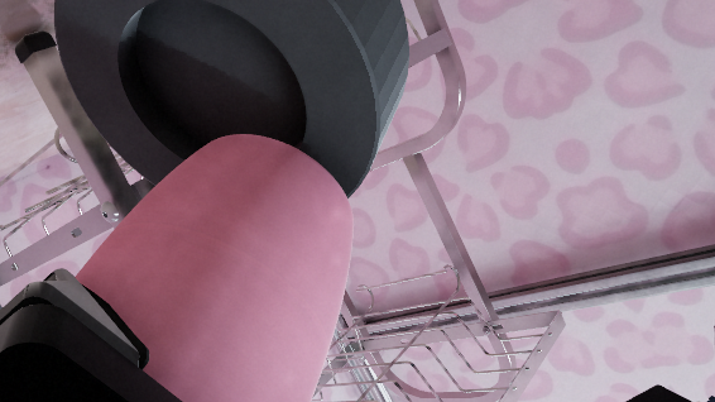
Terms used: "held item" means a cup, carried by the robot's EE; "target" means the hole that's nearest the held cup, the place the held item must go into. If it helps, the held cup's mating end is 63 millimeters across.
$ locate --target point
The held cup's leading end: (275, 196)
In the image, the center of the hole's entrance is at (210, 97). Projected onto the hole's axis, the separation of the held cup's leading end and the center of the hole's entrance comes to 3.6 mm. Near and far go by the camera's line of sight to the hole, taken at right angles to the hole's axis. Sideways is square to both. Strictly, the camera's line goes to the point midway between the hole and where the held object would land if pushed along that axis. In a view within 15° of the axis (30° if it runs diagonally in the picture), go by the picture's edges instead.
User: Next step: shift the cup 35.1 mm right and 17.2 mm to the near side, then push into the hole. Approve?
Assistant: Not yet. That move goes the wrong way. Tilt the cup's back end 4° to the near side, pivoting on its leading end. Move the cup 35.1 mm left and 17.2 mm to the near side. Then push it straight in.
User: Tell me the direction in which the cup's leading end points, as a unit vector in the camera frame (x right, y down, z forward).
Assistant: [0.38, -0.76, 0.53]
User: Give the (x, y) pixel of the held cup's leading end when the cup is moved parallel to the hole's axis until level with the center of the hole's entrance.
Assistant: (279, 189)
